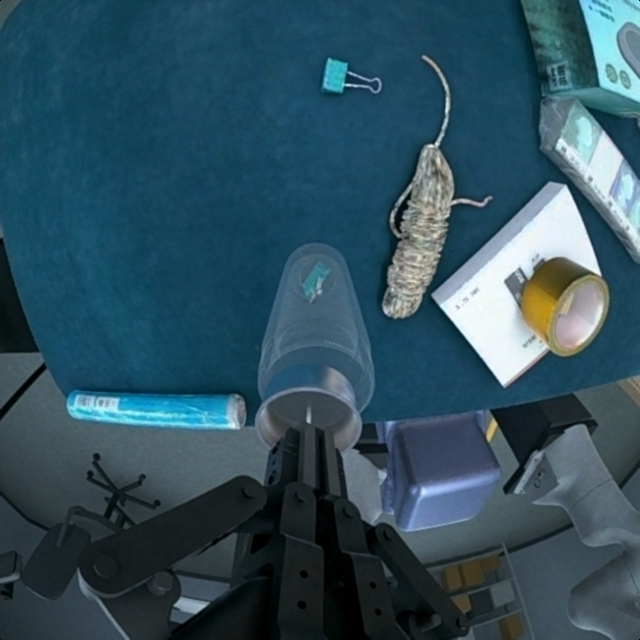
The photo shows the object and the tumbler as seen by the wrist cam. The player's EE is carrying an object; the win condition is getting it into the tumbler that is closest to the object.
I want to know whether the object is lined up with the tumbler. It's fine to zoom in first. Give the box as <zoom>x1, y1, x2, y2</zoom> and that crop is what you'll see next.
<zoom>240, 290, 430, 480</zoom>
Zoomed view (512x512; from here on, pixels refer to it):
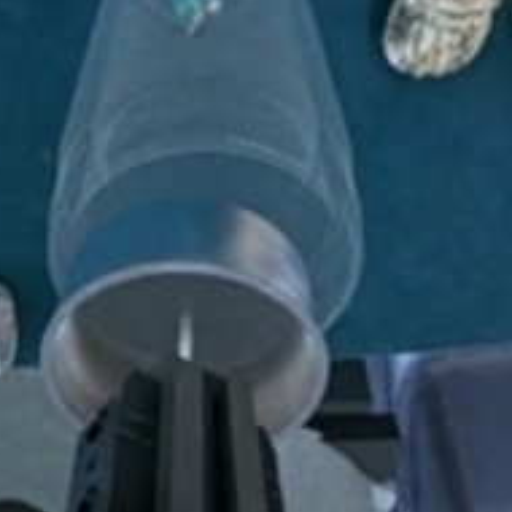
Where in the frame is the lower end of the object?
(187, 298)
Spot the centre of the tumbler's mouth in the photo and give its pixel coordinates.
(205, 270)
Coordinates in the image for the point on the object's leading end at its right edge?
(308, 299)
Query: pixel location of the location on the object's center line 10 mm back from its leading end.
(185, 332)
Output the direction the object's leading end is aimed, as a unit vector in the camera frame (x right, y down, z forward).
[0.00, -0.42, 0.91]
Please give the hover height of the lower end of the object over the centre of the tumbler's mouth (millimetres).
2.8
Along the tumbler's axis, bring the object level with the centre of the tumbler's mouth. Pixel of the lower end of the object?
(187, 289)
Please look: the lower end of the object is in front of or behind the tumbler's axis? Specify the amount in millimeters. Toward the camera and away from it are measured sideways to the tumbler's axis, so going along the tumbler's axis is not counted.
5.1 mm behind
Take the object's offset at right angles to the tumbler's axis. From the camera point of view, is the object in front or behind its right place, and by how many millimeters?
Behind, 5.1 mm
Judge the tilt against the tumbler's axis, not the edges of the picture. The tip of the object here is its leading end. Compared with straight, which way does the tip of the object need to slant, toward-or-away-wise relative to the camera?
Toward the camera
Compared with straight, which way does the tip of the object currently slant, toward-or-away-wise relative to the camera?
Away from the camera
